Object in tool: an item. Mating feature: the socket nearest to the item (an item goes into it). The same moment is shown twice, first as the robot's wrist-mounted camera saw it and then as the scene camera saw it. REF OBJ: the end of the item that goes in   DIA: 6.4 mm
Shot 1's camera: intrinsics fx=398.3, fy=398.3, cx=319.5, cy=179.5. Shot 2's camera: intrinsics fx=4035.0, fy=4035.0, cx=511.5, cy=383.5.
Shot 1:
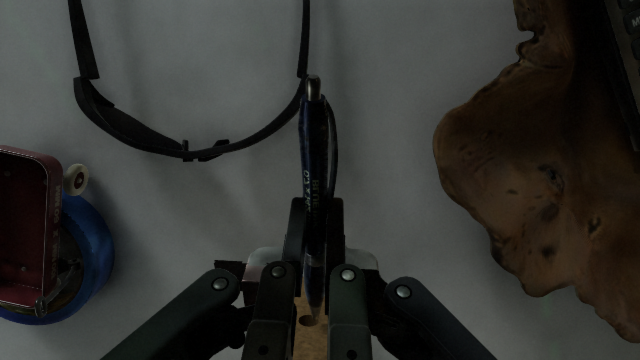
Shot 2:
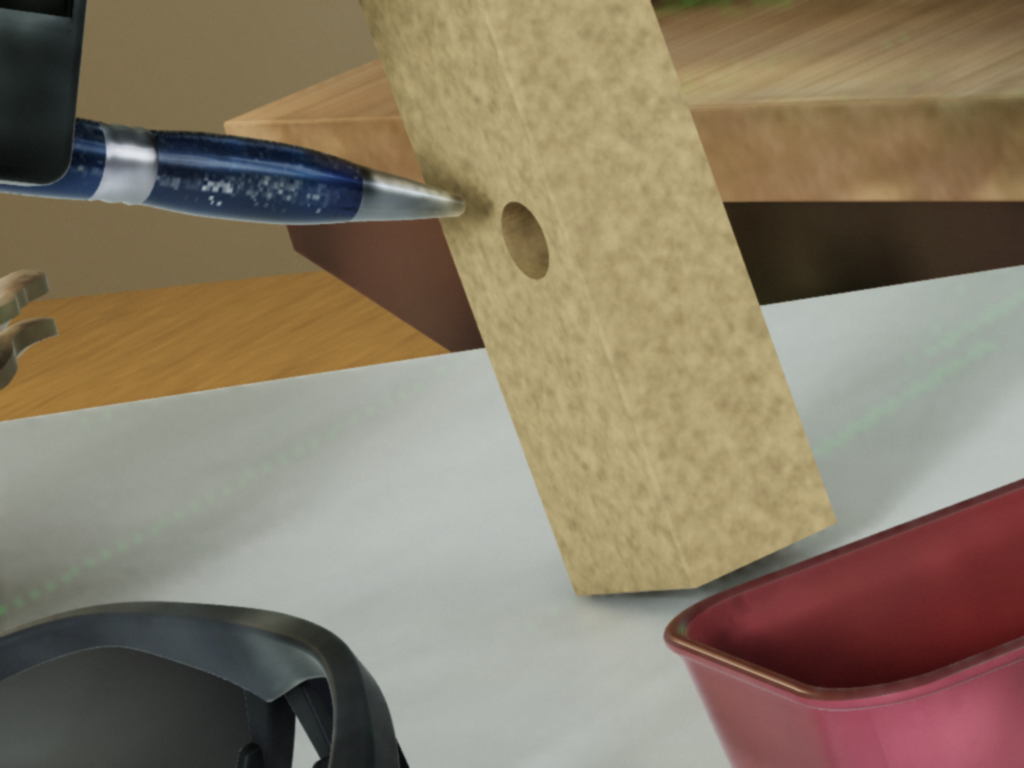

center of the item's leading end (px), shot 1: [315, 318]
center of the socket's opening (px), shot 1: [308, 320]
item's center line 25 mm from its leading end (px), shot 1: [315, 291]
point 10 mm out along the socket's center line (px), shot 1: [309, 305]
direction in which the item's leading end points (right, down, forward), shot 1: [0.00, 0.78, 0.62]
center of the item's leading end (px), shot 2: [461, 206]
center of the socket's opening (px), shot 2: [525, 240]
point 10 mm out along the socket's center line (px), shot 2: [467, 263]
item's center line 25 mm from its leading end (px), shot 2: [309, 187]
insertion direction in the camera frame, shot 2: [0.82, -0.34, 0.46]
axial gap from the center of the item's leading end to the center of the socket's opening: 6.1 mm
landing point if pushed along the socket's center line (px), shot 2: [496, 192]
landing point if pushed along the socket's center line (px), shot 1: [315, 328]

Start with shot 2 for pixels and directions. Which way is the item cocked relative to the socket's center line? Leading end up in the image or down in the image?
down

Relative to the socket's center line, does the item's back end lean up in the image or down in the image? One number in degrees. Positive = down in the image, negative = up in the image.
-24

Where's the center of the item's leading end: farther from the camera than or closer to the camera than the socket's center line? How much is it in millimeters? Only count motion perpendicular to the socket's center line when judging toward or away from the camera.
2.6 mm farther

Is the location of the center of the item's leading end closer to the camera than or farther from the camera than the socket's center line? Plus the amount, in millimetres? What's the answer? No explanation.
2.6 mm farther

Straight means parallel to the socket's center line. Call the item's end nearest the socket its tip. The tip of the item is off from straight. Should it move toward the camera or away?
toward

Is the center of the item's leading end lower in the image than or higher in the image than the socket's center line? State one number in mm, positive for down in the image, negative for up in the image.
-7.9

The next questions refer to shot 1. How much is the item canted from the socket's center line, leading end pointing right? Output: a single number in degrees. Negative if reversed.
2

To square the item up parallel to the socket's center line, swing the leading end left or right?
left
